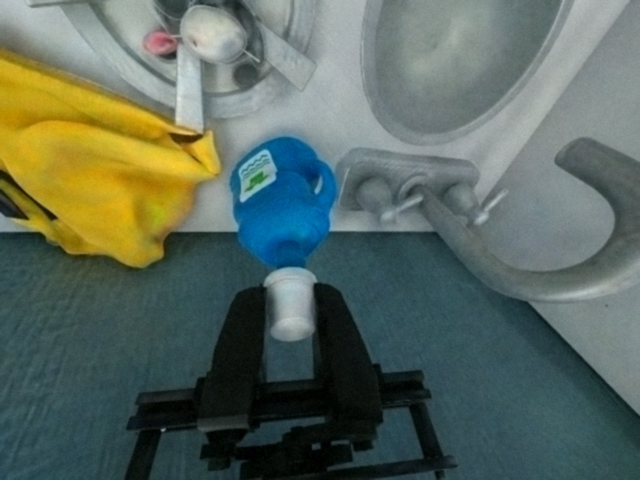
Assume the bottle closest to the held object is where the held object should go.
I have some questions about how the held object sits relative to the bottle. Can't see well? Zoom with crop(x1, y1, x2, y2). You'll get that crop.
crop(220, 240, 340, 360)
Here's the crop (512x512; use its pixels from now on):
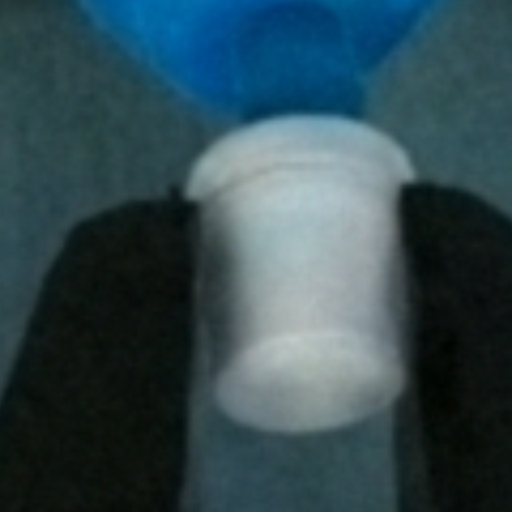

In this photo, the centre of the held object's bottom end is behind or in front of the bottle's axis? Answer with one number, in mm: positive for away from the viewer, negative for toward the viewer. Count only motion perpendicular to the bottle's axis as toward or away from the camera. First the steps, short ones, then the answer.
Leading end at (301, 185), bottle at (304, 114)
Gap along the axis ≈ 12.5 mm
Pushed straight on, it lands at (286, 102)
Its miss has a component of 14.6 px toward the viewer
Scale that way ≈ 5.47 px/mm
Offset = 14.6 / 5.47 = 2.7 mm
=> -2.7

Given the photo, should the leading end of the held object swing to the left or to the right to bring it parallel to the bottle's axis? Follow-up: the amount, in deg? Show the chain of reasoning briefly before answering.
Leading end at (301, 185)
20 mm back along its center line: (309, 350)
If it were straight, that would be at (331, 346)
The difference has a component of 22.5 px to the left
At about 10.34 px/mm, that's 22.5 / 10.34 = 2.2 mm
Its back end leans asin(2.2 / 20) = 6° that way, so its leading end points to the right
=> 6 deg left

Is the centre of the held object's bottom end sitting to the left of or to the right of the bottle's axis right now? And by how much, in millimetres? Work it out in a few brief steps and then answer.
Leading end at (301, 185), bottle at (304, 114)
Gap along the axis ≈ 12.5 mm
Pushed straight on, it lands at (286, 102)
Its miss has a component of 15.3 px to the left
Scale that way ≈ 8.34 px/mm
Offset = 15.3 / 8.34 = 1.8 mm
=> 1.8 mm left

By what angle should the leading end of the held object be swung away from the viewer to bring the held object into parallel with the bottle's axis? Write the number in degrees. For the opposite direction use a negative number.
0
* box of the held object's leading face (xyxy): [187, 111, 412, 248]
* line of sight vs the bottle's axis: 49 deg
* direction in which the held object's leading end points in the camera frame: [-0.12, -0.68, 0.72]
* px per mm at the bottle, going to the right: 8.3
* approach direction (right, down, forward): [-0.23, -0.67, 0.71]
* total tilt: 6 deg
